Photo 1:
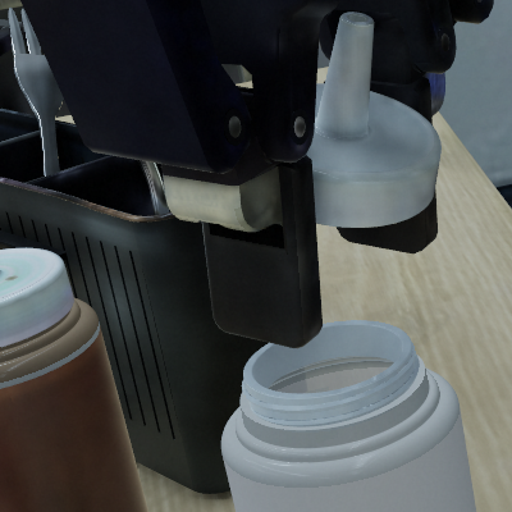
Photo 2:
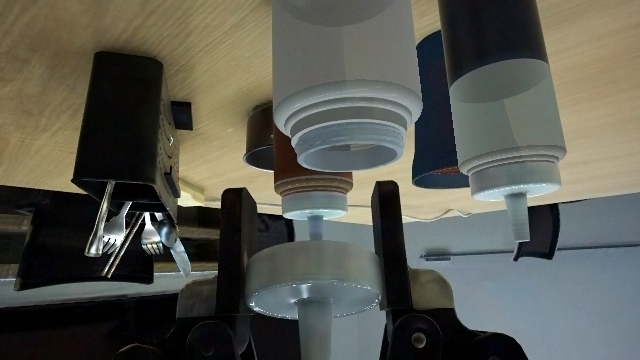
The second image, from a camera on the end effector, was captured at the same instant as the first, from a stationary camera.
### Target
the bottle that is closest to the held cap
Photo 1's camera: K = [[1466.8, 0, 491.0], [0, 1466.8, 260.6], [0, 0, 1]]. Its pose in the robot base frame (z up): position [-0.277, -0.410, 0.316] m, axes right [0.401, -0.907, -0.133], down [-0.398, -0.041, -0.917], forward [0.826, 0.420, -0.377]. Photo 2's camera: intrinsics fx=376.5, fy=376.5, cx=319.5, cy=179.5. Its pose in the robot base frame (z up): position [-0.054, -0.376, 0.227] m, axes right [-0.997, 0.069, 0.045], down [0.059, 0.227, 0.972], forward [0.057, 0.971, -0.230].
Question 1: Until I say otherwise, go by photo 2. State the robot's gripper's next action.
Swing the held cap's back end 20° further from the camera, pivoting on its leading end. Move the held cap 13.0 mm to the right. Then slide it straight on.
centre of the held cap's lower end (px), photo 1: (334, 175)
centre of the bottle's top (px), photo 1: (327, 356)
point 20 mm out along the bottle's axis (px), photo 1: (309, 264)
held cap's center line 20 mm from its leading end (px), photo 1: (348, 83)
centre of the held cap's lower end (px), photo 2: (313, 267)
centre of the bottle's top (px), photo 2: (349, 159)
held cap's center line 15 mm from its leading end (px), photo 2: (315, 319)
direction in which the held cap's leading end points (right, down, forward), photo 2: [-0.03, -0.83, 0.56]
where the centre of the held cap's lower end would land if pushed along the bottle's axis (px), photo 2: (309, 160)
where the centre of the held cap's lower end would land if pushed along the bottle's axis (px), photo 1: (362, 328)
